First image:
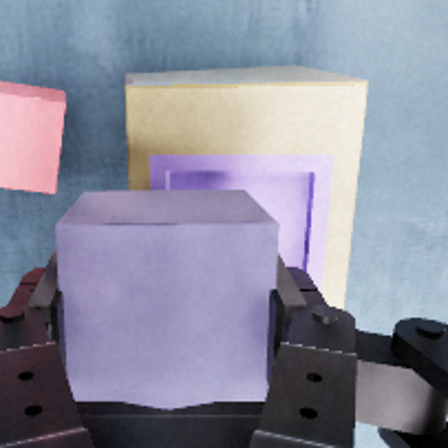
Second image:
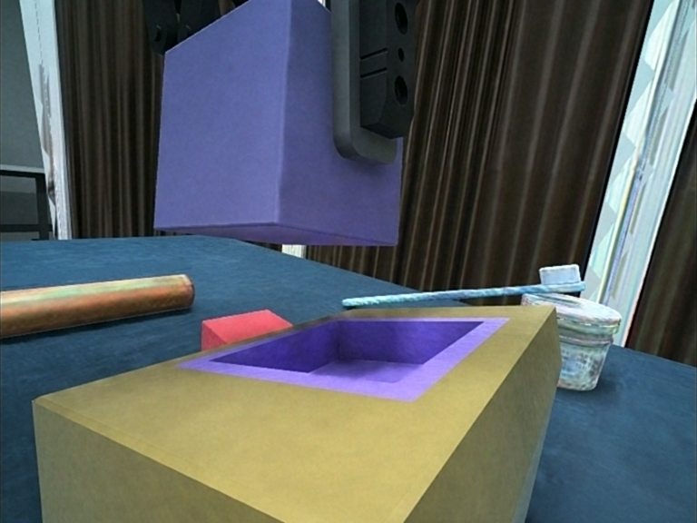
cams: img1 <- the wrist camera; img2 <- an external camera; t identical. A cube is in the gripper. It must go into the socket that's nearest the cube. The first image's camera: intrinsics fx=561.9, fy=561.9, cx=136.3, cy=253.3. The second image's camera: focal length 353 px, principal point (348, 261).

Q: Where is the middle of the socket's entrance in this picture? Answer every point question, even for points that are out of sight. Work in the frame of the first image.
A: (236, 240)
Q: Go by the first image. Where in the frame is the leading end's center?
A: (164, 268)
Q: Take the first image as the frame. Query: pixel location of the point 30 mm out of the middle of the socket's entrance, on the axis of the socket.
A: (236, 272)
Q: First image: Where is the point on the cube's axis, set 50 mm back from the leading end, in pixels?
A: (166, 328)
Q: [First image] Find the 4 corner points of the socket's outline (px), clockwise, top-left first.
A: (165, 170), (315, 171), (304, 307), (167, 301)
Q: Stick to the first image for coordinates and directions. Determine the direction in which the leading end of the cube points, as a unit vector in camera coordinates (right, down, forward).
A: [0.04, -0.26, 0.97]
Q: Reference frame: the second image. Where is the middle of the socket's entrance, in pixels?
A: (354, 339)
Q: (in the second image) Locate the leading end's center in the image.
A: (281, 238)
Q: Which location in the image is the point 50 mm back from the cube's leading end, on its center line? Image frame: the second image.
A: (291, 69)
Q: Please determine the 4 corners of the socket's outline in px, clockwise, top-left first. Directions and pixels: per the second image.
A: (206, 360), (337, 321), (484, 321), (395, 383)
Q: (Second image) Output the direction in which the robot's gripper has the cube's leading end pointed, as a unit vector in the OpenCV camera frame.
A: [-0.06, 1.00, -0.02]
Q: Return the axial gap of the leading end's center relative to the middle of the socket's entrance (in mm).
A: 29.0 mm
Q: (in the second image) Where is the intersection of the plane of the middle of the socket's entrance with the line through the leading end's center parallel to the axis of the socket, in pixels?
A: (292, 337)
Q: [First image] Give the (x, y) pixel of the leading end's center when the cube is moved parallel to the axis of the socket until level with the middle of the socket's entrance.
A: (174, 238)
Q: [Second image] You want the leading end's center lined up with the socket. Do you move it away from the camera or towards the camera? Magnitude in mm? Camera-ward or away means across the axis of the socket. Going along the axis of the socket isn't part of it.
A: towards, 15.0 mm
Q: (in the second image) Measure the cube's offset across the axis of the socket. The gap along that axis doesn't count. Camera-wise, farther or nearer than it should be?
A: Farther
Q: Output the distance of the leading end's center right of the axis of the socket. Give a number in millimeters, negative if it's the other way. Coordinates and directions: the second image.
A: -16.7
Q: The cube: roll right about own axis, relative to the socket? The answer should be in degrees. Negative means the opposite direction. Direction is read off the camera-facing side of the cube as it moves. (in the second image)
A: 0
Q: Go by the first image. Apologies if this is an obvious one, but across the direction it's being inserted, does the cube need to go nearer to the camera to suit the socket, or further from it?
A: nearer
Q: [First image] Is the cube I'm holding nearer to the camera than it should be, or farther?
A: It's farther than it should be.
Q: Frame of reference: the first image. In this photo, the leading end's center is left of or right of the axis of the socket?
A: left
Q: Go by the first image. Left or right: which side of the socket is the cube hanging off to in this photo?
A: left
